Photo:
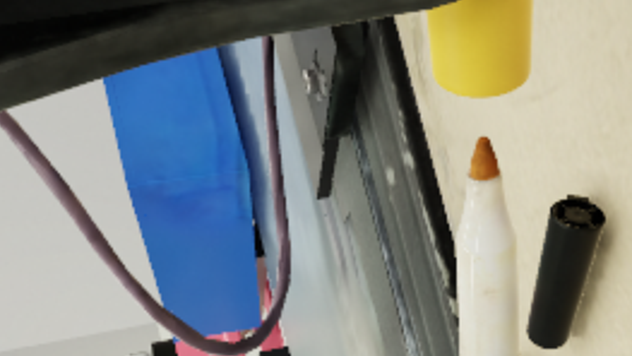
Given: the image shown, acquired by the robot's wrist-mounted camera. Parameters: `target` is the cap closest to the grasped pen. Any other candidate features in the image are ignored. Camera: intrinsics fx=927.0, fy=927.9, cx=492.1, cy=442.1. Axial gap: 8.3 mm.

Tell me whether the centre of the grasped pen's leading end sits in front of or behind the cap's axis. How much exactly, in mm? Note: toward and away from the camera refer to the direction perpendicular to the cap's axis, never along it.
0.2 mm in front

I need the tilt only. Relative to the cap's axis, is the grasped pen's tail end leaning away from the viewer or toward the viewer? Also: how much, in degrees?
9.3 degrees toward

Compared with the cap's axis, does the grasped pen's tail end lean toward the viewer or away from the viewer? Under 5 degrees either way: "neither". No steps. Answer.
toward

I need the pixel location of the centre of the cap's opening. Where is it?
[481, 70]

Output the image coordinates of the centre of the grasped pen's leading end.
[483, 137]

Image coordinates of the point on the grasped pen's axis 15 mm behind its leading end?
[487, 249]

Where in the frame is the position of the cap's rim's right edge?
[524, 68]

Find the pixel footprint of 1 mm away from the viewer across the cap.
5.1

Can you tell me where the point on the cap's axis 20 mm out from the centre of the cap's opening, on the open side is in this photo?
[487, 216]

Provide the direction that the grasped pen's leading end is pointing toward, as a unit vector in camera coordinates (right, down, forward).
[-0.02, -0.73, -0.69]

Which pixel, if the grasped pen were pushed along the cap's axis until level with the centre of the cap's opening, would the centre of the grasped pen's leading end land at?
[480, 71]

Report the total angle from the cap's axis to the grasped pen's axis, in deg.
9.3
